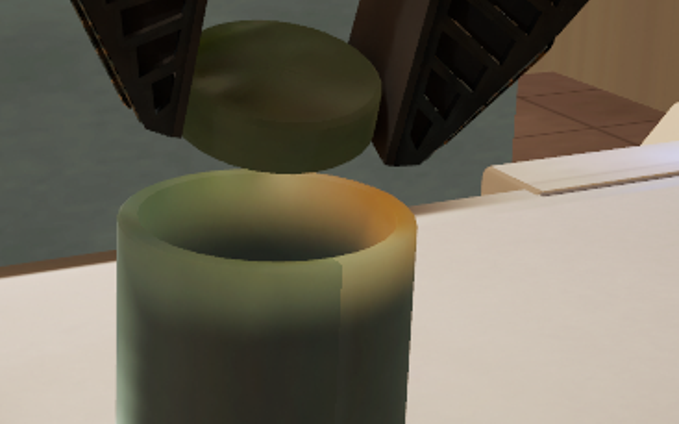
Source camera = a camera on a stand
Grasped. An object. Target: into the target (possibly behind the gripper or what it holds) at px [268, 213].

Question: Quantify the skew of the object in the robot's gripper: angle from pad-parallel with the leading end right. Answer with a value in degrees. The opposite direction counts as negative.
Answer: 7
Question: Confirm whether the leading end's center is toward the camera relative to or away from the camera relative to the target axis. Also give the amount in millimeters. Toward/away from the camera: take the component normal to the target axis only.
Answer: away, 0.2 mm
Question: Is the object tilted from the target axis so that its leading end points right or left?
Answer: left
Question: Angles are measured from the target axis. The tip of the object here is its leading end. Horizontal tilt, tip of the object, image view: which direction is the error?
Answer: Left
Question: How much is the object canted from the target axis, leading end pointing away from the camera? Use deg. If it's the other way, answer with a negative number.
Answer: 16
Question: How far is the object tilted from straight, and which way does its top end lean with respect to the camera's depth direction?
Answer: 16 degrees, top end toward the camera
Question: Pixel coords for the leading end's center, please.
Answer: (271, 116)
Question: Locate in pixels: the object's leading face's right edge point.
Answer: (373, 128)
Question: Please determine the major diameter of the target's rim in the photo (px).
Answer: 259 px
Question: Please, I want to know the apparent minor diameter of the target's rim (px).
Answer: 88 px
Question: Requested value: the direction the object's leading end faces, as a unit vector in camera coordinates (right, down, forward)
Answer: [-0.15, 0.86, 0.49]
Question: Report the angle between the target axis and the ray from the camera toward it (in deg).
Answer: 70°
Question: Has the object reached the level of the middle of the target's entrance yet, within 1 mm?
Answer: no
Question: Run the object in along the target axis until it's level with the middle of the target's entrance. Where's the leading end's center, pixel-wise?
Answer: (268, 213)
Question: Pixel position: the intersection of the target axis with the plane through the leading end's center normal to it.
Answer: (271, 116)
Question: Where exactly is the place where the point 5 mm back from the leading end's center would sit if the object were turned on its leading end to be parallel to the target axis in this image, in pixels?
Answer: (272, 77)
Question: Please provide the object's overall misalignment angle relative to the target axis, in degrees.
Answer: 17°
